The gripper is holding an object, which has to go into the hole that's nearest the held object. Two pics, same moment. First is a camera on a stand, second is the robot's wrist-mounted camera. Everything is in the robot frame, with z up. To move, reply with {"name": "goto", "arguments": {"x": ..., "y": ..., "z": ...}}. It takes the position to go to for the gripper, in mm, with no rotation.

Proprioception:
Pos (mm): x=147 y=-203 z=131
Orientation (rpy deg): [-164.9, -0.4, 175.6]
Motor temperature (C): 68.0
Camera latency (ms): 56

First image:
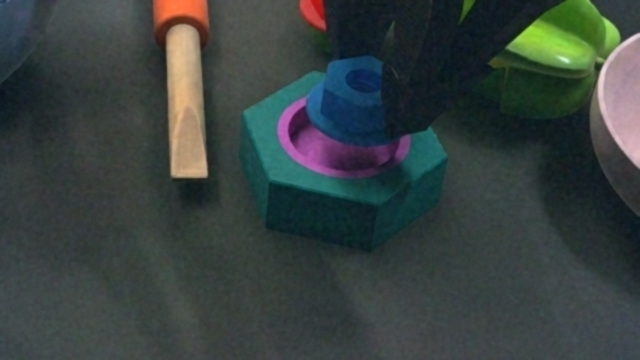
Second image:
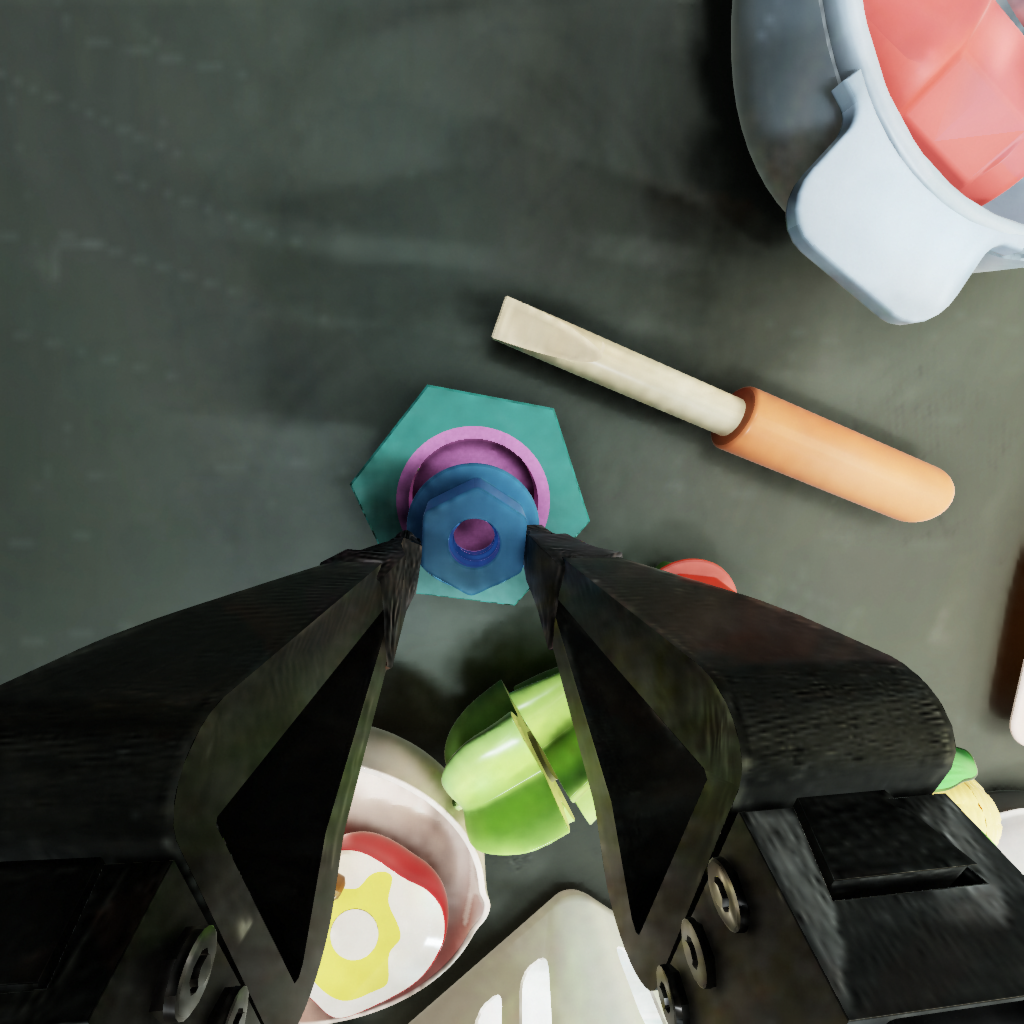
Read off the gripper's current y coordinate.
-203
